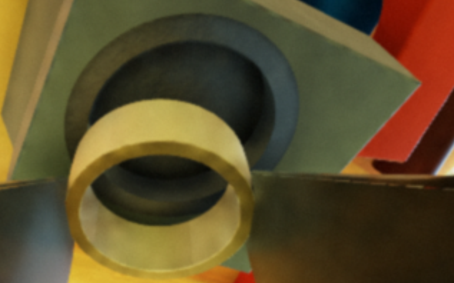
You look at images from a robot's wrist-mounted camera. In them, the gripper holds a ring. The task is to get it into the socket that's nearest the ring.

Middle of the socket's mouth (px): (181, 131)
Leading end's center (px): (158, 175)
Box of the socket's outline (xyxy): [87, 40, 275, 201]
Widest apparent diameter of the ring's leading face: 173 px
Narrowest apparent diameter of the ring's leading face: 136 px
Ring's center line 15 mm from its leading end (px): (159, 219)
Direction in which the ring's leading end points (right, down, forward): [0.05, -0.67, 0.74]
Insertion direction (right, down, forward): [-0.06, -0.67, 0.74]
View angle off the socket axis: 34°
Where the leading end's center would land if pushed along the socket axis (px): (157, 167)
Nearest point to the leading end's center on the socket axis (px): (183, 139)
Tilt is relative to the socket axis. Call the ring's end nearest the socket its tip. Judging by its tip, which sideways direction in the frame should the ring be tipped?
Left
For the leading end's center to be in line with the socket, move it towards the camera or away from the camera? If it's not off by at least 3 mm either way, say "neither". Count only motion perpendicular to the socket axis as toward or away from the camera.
Towards
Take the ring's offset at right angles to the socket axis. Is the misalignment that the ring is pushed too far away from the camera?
Yes
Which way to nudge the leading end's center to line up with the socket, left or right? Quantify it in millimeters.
Right, 7.1 mm
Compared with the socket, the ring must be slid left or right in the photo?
Right
